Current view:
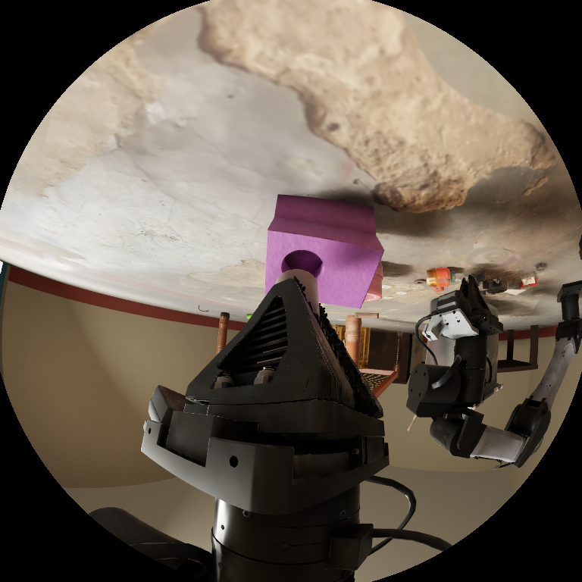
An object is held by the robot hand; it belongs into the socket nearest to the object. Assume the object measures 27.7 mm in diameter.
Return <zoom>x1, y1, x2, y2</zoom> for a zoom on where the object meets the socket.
<zoom>240, 210, 340, 310</zoom>
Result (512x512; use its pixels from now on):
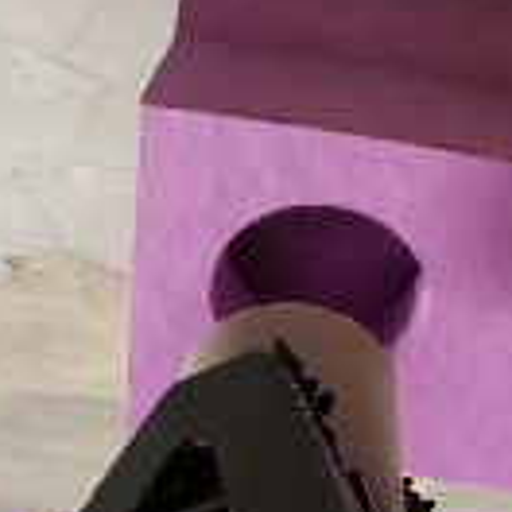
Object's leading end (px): [288, 382]
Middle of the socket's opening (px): [318, 302]
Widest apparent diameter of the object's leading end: 213 px
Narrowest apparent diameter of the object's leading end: 154 px
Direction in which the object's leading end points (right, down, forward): [0.04, -0.71, 0.70]
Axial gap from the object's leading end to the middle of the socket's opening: 20.7 mm
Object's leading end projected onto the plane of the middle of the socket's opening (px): [300, 297]
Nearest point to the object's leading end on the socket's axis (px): [308, 388]
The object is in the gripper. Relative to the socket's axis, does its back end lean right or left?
Right
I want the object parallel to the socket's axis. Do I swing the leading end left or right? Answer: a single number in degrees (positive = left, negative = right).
-4
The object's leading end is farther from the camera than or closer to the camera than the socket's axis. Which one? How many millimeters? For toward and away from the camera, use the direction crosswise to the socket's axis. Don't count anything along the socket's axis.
0.4 mm closer
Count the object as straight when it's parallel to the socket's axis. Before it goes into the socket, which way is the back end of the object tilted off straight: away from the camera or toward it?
The back end is tilted 6° away from the camera.
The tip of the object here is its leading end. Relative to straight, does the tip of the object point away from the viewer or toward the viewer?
toward
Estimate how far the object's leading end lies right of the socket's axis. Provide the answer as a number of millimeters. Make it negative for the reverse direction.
-2.7
